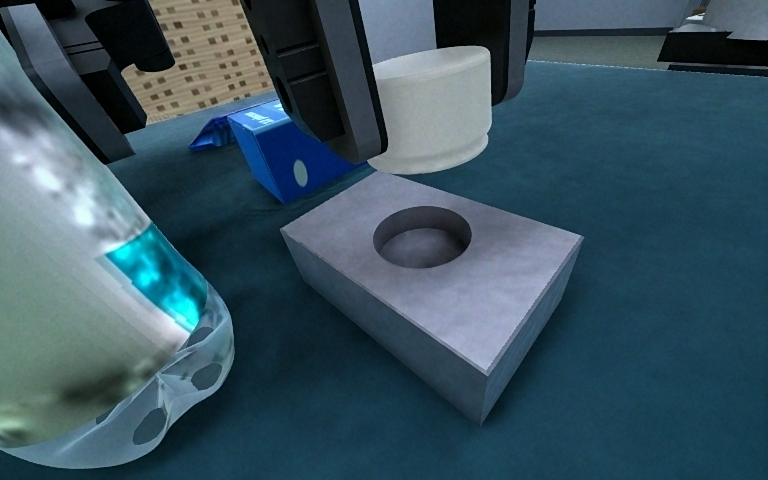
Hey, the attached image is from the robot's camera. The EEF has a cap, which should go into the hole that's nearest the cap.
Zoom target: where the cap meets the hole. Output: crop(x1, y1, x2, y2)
crop(280, 90, 620, 430)
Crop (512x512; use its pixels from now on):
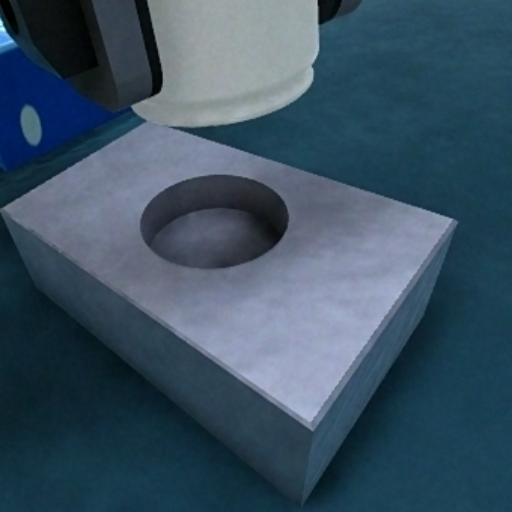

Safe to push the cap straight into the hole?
No. Tilt the cap's tail end 3 degrees to the right, pivoting on its bottom. Shift the cap 3 mm to the left and 7 mm away from the viewer. Then push it straight in.
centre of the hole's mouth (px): (212,216)
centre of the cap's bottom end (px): (218,86)
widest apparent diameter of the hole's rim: 149 px
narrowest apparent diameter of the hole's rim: 93 px
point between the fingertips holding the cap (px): (206,6)
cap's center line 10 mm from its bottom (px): (211,23)
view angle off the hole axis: 51 degrees
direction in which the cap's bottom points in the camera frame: [0.19, 0.77, 0.60]
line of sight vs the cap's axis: 69 degrees
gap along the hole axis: 33 mm
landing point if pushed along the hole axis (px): (227,234)
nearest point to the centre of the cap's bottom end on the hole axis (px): (199,73)
